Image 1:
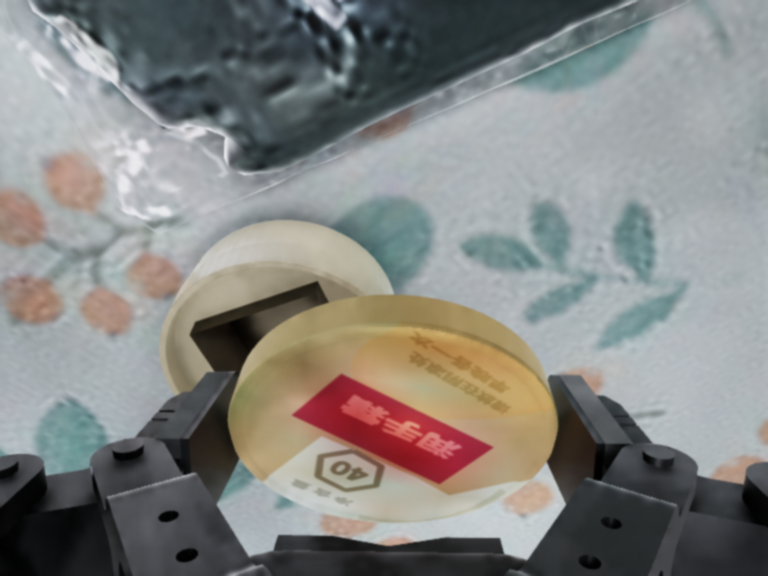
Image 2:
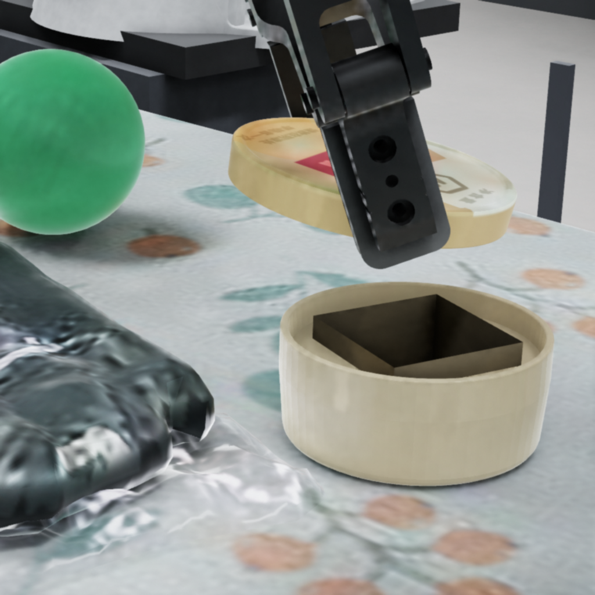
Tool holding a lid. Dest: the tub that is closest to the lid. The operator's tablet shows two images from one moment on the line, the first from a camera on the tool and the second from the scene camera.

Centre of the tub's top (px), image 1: (281, 366)
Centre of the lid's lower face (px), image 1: (392, 407)
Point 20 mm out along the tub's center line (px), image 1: (271, 417)
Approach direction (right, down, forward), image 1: [0.00, -0.54, 0.84]
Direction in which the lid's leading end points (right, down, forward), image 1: [0.02, -0.66, 0.75]
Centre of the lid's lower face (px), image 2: (367, 197)
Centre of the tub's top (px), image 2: (416, 327)
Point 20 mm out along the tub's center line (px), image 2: (421, 251)
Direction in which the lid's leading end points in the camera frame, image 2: [-0.19, 0.92, 0.34]
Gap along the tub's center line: 24.6 mm
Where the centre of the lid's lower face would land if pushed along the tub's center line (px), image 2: (363, 286)
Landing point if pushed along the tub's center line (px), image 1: (391, 345)
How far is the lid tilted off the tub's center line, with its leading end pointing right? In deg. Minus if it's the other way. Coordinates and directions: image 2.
-9
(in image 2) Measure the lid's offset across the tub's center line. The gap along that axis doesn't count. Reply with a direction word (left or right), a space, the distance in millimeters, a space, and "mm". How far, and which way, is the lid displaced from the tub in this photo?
left 14.2 mm
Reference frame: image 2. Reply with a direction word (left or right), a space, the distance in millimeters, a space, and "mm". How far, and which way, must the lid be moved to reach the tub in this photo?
right 14.2 mm
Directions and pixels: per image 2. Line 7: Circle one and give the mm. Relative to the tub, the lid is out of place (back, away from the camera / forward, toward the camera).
Back, away from the camera, 28.2 mm
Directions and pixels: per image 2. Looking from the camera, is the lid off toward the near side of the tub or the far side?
Far side
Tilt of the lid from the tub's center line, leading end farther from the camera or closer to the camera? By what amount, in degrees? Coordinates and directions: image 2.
1° closer
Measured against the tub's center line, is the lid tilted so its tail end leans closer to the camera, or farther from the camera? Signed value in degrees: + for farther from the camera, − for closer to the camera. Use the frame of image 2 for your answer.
1
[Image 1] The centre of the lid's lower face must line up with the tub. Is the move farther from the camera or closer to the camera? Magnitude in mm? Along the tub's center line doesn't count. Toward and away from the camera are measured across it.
11.1 mm farther
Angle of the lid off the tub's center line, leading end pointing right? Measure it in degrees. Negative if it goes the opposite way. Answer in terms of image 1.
0
